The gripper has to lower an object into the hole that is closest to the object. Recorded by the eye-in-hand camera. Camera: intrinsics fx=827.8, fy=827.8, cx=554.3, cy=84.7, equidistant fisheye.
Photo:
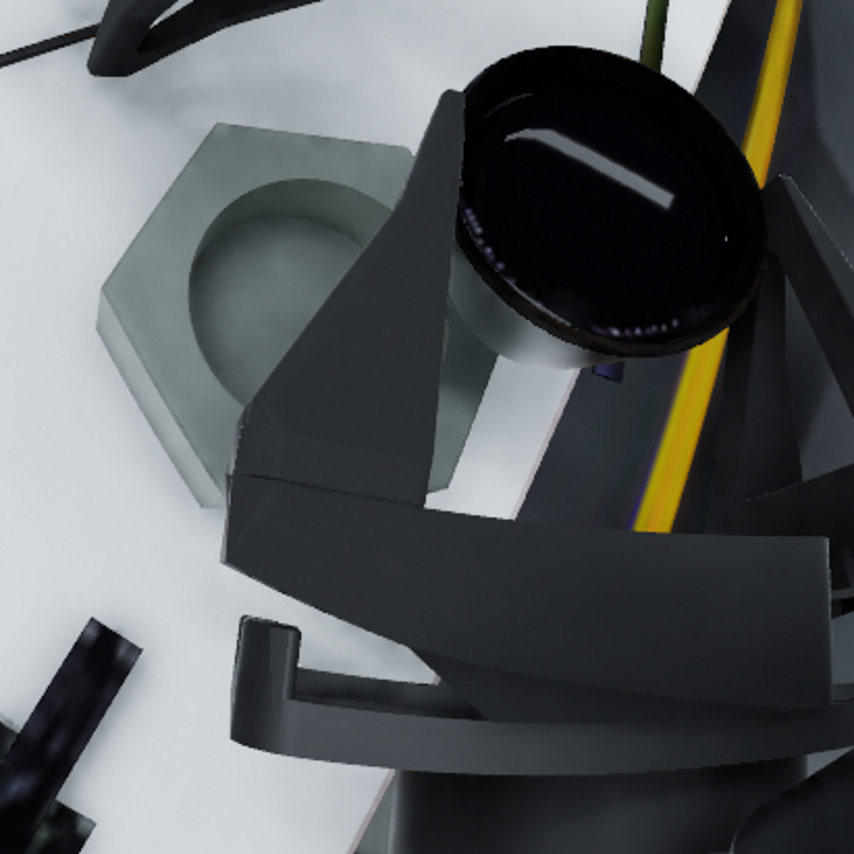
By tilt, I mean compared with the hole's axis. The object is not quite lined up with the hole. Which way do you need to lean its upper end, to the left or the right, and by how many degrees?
To the right, 10°

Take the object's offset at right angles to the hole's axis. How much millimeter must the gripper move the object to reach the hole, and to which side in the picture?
40 mm to the left

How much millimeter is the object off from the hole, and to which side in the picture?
40 mm to the right

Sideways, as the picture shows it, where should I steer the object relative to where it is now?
Further left

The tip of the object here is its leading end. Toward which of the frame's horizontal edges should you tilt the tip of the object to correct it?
Toward the top edge
